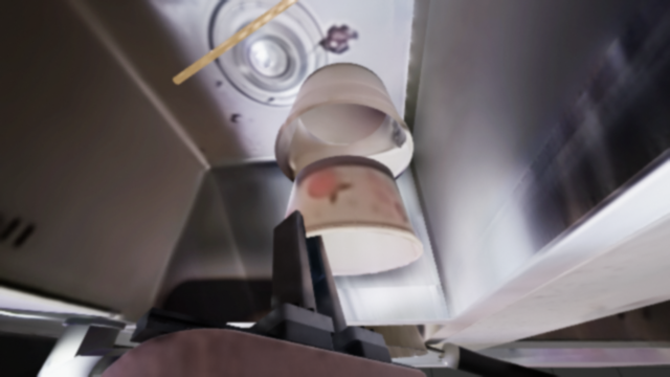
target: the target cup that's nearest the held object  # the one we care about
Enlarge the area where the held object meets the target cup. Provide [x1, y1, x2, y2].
[210, 90, 440, 320]
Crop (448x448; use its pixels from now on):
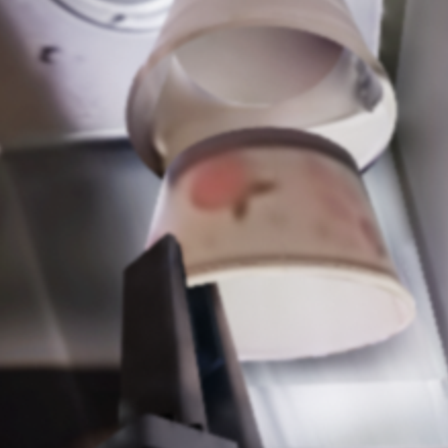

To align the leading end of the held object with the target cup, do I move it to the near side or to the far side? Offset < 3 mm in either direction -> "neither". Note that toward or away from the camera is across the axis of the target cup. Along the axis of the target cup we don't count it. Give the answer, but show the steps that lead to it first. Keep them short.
Leading end at [261, 188], target cup at [259, 133]
Gap along the axis ≈ 27.8 mm
Pushed straight in, it lands at [260, 144]
Its miss has a component of 10.7 px to the far side
Scale that way ≈ 1.36 px/mm
Offset = 10.7 / 1.36 = 7.9 mm
Answer: Near side

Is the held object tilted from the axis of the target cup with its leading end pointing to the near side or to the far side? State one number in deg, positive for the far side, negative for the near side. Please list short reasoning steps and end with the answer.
Leading end at [261, 188]
50 mm back along its center line: [266, 289]
If it were straight, that would be at [263, 285]
The difference has a component of 4.4 px to the far side
At about 1.05 px/mm, that's 4.4 / 1.05 = 4.2 mm
Its rear end leans asin(4.2 / 50) = 5° that way, so its leading end points to the near side
Answer: -5
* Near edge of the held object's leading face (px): [260, 126]
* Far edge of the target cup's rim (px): [261, 205]
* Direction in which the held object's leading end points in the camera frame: [-0.02, -0.85, 0.53]
